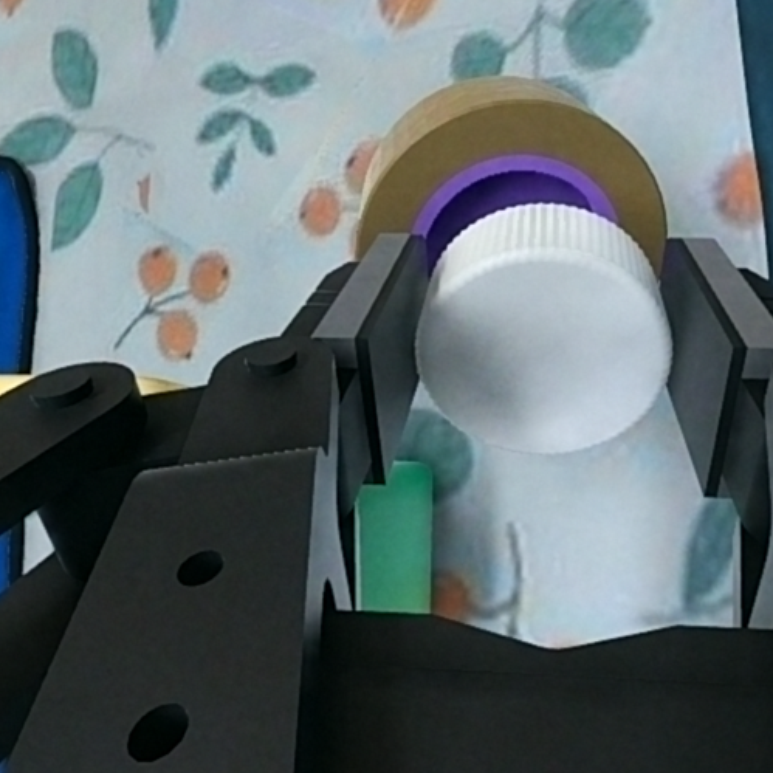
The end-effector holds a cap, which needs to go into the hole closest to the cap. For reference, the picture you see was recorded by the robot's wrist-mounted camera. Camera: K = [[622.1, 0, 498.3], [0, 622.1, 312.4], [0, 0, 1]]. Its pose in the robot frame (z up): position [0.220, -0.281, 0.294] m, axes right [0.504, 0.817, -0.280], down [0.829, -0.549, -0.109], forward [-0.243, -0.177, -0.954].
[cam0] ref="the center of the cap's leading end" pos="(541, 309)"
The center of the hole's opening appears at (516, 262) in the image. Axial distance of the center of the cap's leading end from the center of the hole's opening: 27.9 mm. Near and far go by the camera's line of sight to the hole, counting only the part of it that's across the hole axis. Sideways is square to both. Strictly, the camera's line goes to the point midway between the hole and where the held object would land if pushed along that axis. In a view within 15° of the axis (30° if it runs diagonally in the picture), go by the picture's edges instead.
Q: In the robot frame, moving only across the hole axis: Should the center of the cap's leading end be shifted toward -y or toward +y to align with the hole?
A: -y
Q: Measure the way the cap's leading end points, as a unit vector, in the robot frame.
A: [-0.62, 0.20, -0.76]
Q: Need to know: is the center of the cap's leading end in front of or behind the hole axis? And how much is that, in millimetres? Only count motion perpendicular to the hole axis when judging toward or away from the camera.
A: in front, 3.5 mm
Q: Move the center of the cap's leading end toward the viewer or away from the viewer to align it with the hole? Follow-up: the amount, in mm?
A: away, 3.5 mm
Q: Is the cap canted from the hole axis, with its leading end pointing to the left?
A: no
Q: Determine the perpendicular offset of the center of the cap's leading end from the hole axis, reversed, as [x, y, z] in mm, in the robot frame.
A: [2.3, -2.0, -2.2]
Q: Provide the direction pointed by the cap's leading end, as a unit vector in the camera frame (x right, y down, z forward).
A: [0.06, -0.54, 0.84]
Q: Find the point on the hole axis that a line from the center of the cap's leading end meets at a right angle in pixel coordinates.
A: (542, 327)
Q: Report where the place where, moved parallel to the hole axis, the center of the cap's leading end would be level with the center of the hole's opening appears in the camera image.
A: (515, 247)
